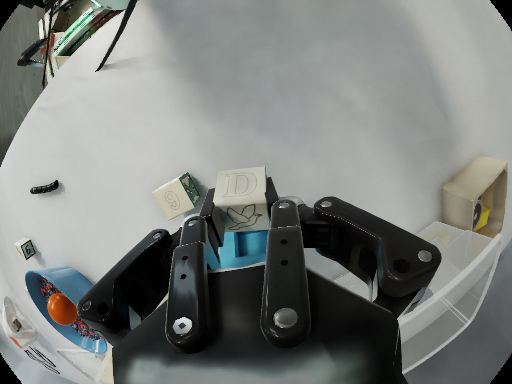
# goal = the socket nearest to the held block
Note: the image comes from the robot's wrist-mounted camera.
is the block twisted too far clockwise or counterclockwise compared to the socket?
clockwise
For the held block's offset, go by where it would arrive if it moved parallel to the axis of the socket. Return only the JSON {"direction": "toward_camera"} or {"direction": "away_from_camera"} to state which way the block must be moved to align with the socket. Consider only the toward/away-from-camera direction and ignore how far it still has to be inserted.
{"direction": "toward_camera"}
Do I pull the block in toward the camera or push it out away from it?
Pull it in toward the camera, 3 mm.
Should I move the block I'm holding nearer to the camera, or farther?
I should move it nearer.
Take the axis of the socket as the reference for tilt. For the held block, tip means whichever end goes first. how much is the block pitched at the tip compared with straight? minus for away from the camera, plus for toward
-6°
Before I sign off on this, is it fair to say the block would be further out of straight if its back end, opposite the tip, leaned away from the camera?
No
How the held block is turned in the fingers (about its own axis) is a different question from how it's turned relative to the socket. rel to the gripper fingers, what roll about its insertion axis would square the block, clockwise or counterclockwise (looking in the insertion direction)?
counterclockwise
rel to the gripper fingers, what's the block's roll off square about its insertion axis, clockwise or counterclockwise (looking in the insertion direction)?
clockwise
